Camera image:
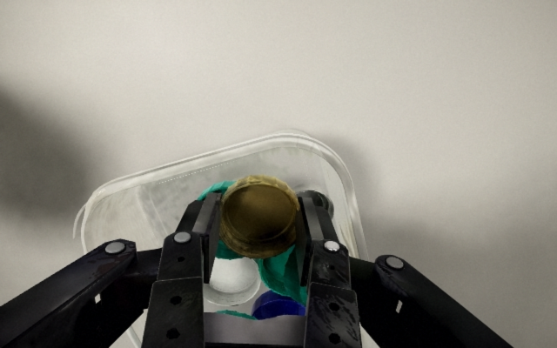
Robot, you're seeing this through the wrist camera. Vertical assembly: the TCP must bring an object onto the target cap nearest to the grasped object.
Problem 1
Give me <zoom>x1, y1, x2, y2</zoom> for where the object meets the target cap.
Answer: <zoom>80, 58, 370, 348</zoom>
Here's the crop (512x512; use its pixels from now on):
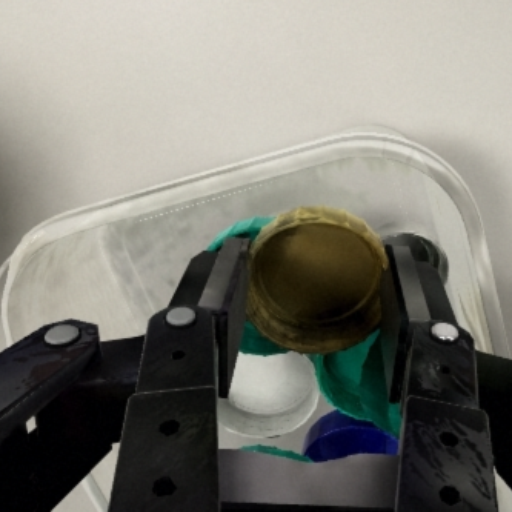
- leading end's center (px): (317, 269)
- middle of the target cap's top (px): (262, 294)
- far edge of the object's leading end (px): (307, 329)
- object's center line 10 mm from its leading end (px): (317, 288)
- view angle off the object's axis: 29°
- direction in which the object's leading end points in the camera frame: [-0.04, -0.36, 0.93]
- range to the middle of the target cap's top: 15.3 cm
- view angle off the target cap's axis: 28°
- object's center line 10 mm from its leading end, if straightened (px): (317, 286)
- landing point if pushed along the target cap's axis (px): (318, 267)

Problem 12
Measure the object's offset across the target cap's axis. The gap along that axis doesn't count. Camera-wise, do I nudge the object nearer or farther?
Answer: farther

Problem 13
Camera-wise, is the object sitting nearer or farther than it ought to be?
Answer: nearer

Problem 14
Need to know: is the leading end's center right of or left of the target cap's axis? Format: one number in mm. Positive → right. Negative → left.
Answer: +14

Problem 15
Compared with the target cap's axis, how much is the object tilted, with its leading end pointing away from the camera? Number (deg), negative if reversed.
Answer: -3

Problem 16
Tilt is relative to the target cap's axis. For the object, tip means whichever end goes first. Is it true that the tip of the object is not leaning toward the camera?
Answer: No
